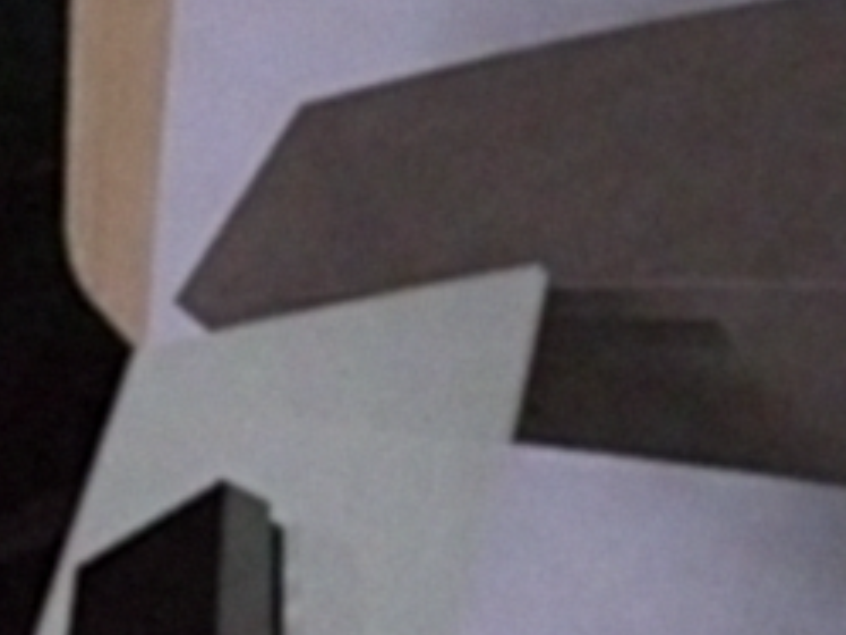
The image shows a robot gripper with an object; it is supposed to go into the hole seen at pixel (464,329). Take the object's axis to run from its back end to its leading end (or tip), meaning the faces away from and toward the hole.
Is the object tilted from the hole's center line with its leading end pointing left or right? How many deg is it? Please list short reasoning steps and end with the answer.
Leading end at (303, 314)
10 mm back along its center line: (278, 402)
If it were straight, that would be at (256, 393)
The difference has a component of 23.2 px right
At about 10.0 px/mm, that's 23.2 / 10.0 = 2.3 mm
Its back end leans asin(2.3 / 10) = 13° that way, so its leading end points left
=> 13 degrees left

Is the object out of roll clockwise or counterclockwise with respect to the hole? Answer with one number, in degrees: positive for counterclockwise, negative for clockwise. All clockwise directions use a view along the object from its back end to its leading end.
-1

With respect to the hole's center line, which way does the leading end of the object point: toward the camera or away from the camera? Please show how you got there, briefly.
If it were straight, the object would be seen about 68° from end-on
It's seen about 66° from end-on
Its back end leans 68 - 66 = 2° toward the camera, so its leading end points away from the camera
=> away
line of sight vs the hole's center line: 65 degrees
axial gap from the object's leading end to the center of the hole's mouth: 7.7 mm
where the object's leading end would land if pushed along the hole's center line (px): (338, 256)
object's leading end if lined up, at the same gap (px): (432, 388)
